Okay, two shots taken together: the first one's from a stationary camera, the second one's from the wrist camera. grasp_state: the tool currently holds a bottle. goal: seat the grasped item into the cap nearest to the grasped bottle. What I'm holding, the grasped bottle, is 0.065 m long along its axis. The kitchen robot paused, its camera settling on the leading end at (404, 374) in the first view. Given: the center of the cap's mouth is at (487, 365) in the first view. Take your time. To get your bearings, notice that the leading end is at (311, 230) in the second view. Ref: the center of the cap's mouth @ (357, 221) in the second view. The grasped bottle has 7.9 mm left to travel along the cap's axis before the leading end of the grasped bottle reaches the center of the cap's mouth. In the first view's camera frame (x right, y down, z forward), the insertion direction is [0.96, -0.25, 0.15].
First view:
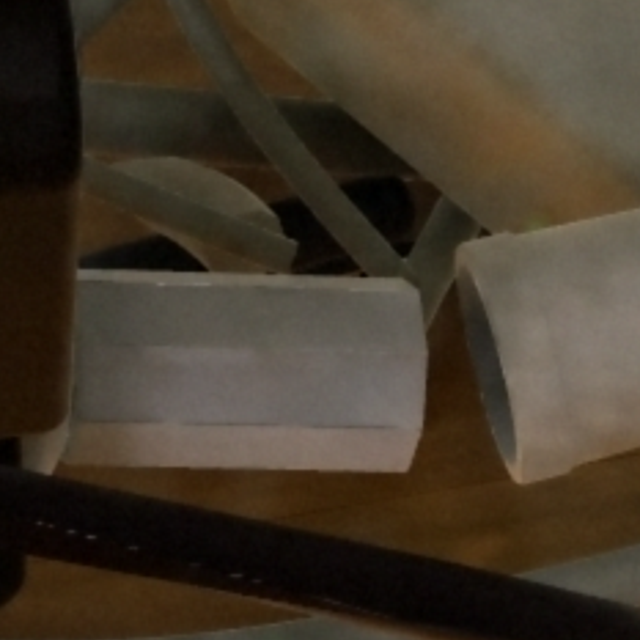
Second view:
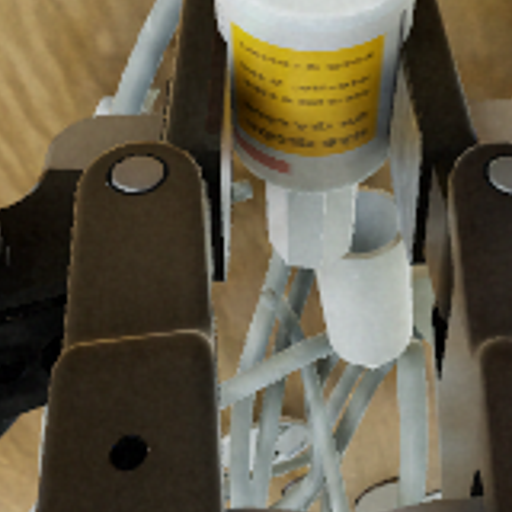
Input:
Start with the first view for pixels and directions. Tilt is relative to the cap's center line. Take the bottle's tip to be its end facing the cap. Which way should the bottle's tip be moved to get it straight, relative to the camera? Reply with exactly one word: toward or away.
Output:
toward
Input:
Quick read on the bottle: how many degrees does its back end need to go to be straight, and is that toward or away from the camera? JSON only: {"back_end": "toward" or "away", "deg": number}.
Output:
{"back_end": "away", "deg": 7}
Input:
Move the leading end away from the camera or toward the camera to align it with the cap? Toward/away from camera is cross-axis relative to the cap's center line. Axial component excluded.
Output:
Away
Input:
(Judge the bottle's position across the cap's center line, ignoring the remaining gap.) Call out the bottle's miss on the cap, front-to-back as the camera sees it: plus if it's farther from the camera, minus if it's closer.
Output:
-12.4 mm
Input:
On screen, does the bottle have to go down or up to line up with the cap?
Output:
Down
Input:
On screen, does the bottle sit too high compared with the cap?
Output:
Yes
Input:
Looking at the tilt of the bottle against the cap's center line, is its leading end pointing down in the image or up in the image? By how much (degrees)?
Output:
Down, 15 degrees
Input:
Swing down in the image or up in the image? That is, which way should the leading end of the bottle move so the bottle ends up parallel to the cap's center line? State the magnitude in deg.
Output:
Up, 15 degrees
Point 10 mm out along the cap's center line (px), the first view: (364, 396)
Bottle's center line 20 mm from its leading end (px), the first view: (146, 368)
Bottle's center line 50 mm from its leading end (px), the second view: (314, 29)
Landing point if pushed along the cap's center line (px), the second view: (316, 264)
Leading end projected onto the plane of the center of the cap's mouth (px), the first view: (504, 349)
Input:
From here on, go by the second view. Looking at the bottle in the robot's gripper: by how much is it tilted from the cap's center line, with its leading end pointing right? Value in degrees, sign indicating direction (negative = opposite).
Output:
-6
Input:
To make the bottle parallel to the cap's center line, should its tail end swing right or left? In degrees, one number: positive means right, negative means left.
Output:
-6
